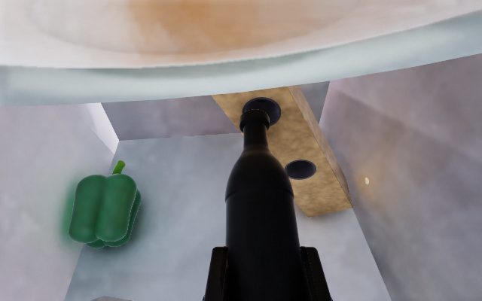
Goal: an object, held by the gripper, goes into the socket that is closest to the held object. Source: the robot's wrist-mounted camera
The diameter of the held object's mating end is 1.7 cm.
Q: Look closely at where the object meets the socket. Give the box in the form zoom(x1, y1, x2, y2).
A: zoom(180, 50, 340, 210)
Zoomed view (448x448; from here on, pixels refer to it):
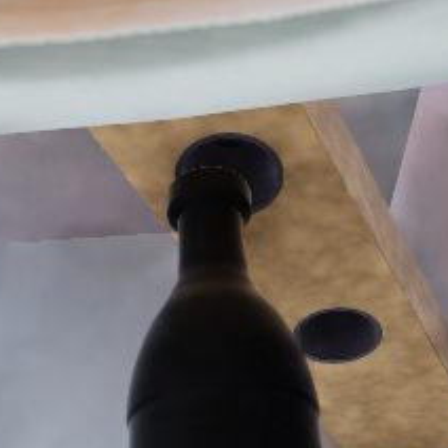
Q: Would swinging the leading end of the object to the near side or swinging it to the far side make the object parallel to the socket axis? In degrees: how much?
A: Far side, 9°
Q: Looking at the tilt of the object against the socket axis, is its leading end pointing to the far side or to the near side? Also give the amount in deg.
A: Near side, 9°
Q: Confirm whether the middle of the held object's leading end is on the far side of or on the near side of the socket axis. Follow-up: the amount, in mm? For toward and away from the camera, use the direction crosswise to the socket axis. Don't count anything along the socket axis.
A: Near side, 0.4 mm
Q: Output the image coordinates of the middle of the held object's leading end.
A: (207, 192)
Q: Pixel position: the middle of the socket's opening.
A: (228, 177)
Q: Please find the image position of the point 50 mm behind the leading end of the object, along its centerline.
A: (222, 421)
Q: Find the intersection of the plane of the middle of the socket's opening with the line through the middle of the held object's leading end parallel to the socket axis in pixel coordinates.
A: (208, 175)
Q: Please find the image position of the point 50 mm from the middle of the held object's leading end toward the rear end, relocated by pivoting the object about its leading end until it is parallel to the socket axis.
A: (196, 396)
